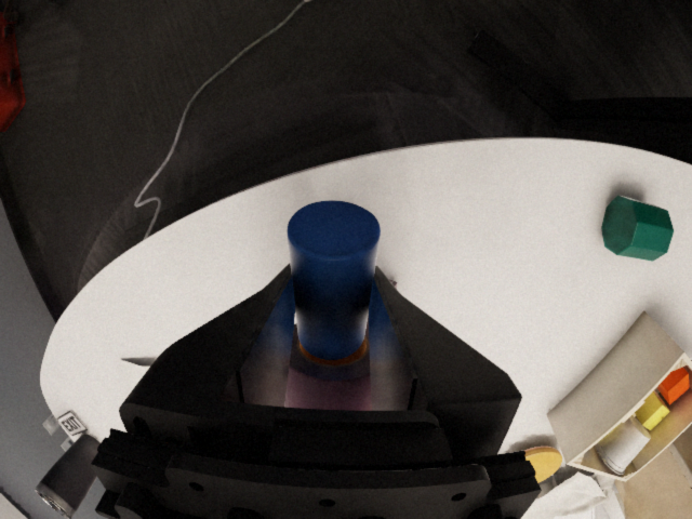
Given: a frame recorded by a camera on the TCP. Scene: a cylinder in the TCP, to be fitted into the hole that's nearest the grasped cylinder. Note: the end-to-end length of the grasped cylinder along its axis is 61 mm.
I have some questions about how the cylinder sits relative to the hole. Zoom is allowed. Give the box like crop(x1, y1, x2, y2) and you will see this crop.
crop(210, 150, 520, 460)
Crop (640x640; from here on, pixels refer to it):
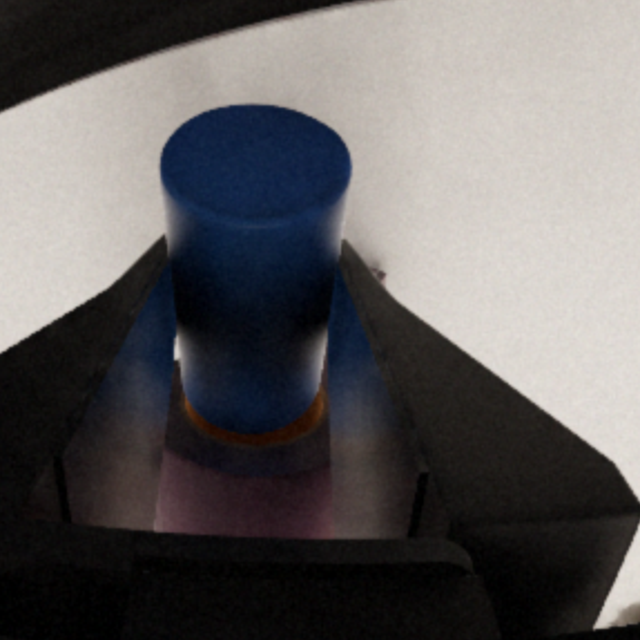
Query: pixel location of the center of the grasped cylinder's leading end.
(251, 376)
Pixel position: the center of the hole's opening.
(254, 401)
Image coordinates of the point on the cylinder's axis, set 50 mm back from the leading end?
(256, 207)
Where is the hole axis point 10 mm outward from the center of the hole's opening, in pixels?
(256, 364)
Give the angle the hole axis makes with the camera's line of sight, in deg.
53°
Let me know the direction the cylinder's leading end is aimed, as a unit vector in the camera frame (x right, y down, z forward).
[-0.05, 0.71, 0.70]
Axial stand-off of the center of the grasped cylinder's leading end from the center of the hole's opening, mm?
8.3 mm
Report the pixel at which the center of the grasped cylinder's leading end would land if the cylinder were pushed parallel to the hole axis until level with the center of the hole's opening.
(250, 407)
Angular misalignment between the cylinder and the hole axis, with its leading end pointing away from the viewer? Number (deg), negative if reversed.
22
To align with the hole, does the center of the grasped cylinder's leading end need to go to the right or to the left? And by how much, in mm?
Right, 1.0 mm
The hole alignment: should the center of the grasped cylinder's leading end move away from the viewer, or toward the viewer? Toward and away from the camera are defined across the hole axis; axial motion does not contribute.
Away
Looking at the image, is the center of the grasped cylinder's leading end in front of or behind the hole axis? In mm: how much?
In front, 2.4 mm
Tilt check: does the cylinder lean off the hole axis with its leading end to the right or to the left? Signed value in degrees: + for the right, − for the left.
1
